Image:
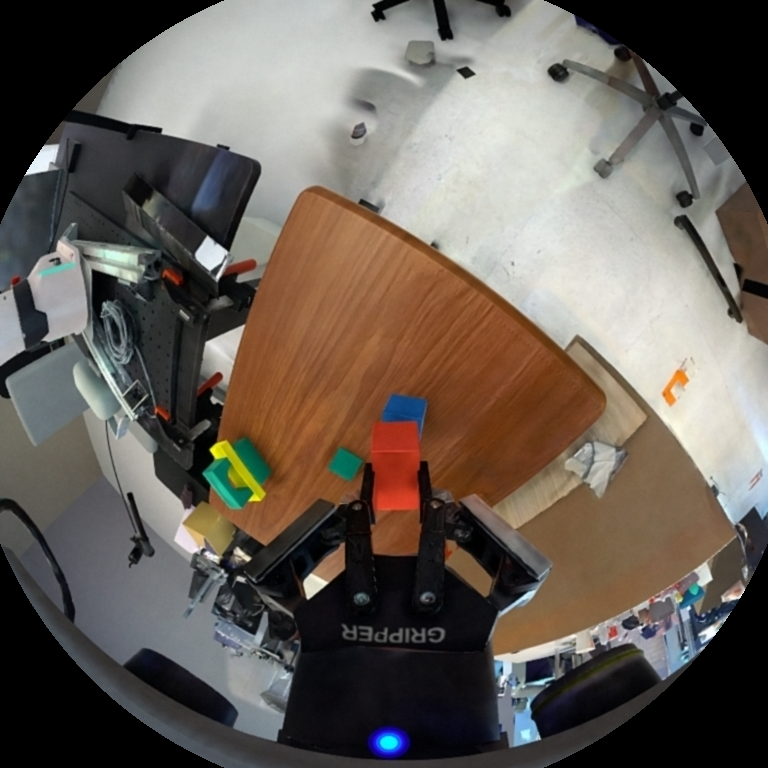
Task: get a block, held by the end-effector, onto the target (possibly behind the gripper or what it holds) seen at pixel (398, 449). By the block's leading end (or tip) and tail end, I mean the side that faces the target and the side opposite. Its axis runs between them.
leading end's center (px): (396, 453)
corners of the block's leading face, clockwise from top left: (373, 421), (417, 420), (415, 479), (378, 480)
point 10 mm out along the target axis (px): (396, 457)
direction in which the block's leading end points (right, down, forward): [0.03, -0.50, 0.86]
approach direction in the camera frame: [0.25, -0.43, 0.87]
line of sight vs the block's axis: 44.0 deg
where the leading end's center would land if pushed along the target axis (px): (398, 447)
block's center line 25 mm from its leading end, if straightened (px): (388, 477)

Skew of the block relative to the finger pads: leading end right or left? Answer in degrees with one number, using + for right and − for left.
0.3

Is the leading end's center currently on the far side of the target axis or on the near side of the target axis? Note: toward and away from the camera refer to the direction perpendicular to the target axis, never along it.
near side

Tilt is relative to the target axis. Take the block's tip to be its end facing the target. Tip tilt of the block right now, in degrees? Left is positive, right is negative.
+13.0°

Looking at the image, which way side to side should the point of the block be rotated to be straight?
Right

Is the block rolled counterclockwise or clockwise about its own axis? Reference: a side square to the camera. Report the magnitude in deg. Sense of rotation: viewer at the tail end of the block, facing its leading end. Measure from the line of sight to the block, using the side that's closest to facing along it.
counterclockwise, 1.3 deg

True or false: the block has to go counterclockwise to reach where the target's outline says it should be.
False.

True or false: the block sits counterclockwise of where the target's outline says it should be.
True.

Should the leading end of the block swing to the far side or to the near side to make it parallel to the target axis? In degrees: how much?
far side, 1.1 deg
